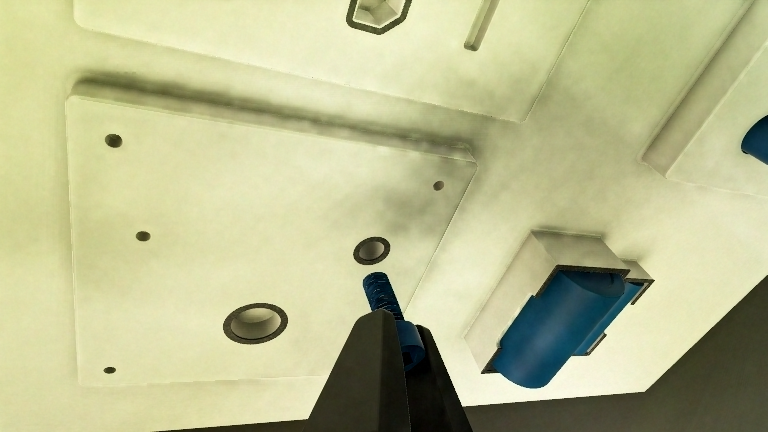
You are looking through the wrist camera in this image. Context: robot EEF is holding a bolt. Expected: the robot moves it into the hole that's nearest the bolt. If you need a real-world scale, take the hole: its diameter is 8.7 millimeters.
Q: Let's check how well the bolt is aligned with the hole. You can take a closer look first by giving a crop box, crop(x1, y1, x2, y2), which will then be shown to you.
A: crop(310, 190, 440, 320)
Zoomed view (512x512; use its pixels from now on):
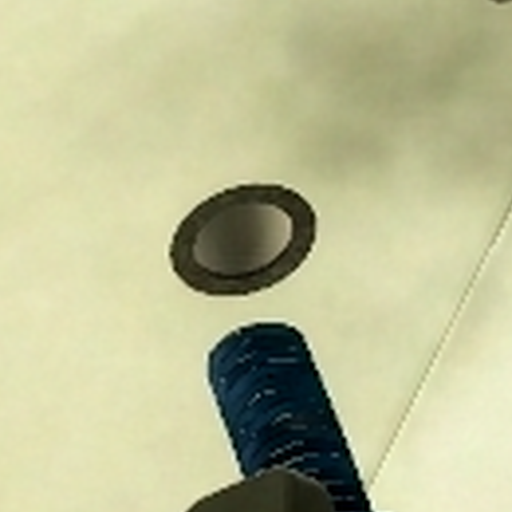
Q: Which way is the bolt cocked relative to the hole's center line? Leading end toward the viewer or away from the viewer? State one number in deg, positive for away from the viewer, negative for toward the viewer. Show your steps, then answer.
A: Leading end at [255, 354]
10 mm back along its center line: [289, 452]
If it were straight, that would be at [289, 451]
The difference has a component of 1.0 px away from the viewer
At about 8.46 px/mm, that's 1.0 / 8.46 = 0.1 mm
Its back end leans asin(0.1 / 10) = 1° that way, so its leading end points toward the viewer
So: -1
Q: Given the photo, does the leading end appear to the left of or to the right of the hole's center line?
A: Left
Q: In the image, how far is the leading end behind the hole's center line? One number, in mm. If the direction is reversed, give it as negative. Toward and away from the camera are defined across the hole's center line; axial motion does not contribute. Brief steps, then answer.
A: Leading end at [255, 354], hole at [244, 241]
Gap along the axis ≈ 15.9 mm
Pushed straight in, it lands at [207, 219]
Its miss has a component of 33.7 px toward the viewer
Scale that way ≈ 8.33 px/mm
Offset = 33.7 / 8.33 = 4.0 mm
So: -4.0
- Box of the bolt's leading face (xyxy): [203, 316, 305, 391]
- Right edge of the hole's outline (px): [292, 224]
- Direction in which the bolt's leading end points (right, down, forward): [-0.27, -0.62, 0.73]
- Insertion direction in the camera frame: [-0.27, -0.62, 0.74]
